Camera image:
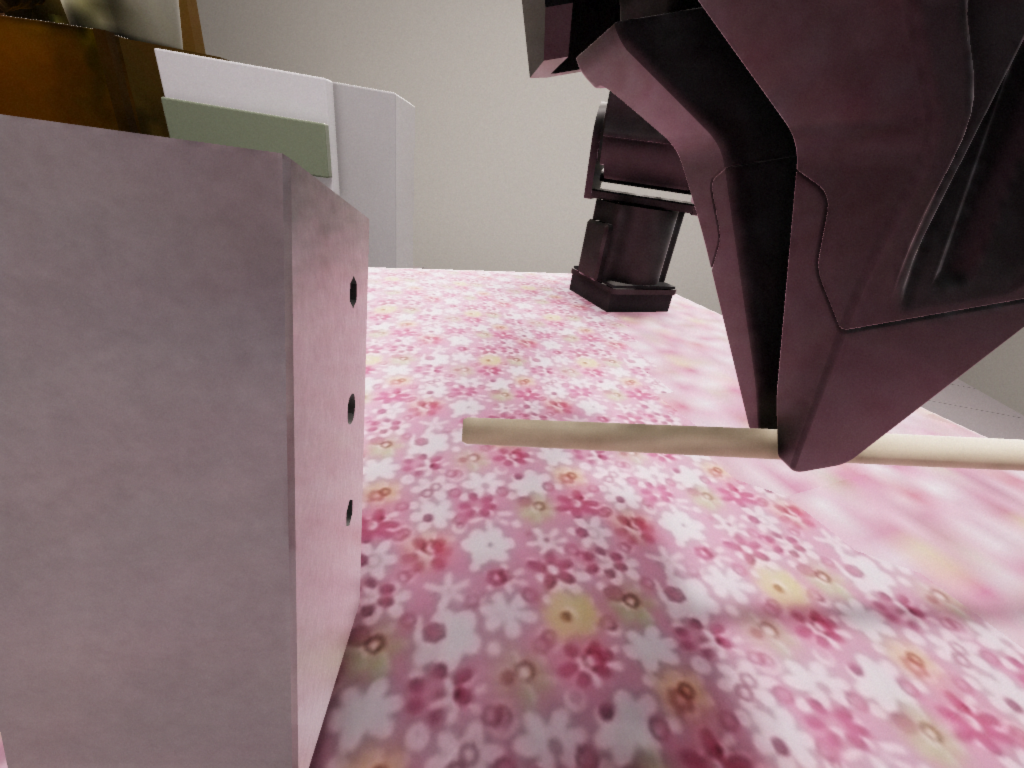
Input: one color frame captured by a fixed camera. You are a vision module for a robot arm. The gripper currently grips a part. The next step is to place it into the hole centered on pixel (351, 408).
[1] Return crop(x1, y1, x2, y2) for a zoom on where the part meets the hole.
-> crop(310, 230, 700, 620)
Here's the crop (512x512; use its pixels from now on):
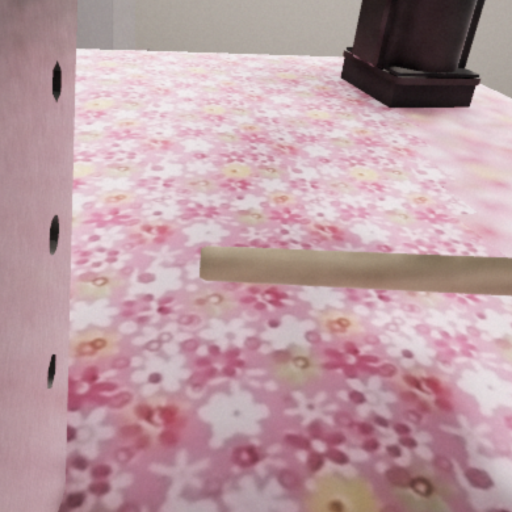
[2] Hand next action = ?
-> Move the part 2.6 mm up in the image and 6.9 mm away from the camera. Then push it straight in.
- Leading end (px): [200, 262]
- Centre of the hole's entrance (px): [54, 234]
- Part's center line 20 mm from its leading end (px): [350, 269]
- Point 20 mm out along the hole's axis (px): [201, 243]
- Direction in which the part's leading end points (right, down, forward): [-0.99, -0.06, -0.13]
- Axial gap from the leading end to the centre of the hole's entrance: 19.8 mm
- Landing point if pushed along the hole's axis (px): [39, 254]
